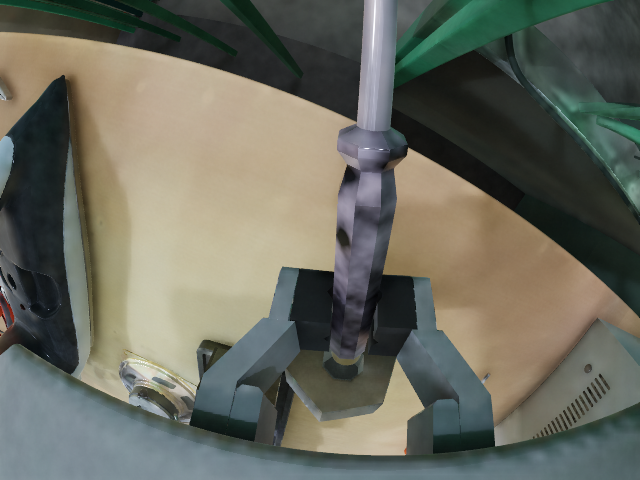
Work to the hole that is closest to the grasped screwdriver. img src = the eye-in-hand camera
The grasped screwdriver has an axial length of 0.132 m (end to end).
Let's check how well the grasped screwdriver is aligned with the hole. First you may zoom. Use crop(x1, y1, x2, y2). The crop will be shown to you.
crop(290, 250, 440, 400)
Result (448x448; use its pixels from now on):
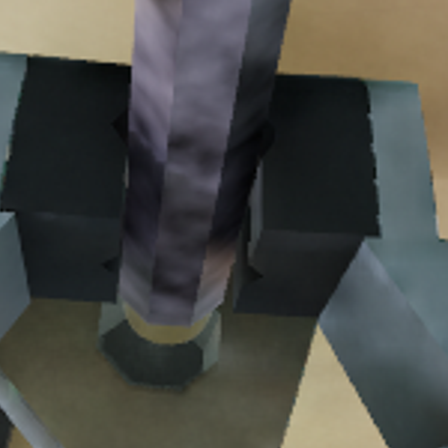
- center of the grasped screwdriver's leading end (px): (167, 309)
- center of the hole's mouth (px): (159, 331)
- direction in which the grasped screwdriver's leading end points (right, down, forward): [0.00, 0.78, 0.63]
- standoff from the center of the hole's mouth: 9 mm
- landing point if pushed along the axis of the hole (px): (158, 336)
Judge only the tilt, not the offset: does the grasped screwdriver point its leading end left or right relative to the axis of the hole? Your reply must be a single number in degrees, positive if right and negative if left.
+4
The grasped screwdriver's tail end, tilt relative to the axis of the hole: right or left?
left
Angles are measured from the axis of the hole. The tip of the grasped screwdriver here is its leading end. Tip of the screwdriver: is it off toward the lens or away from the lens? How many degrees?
Toward the lens, 5°
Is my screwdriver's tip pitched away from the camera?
No.
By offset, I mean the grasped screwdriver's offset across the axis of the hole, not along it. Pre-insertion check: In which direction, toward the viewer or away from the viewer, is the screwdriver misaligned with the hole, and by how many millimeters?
Toward the viewer, 1 mm
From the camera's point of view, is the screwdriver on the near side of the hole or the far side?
The near side.
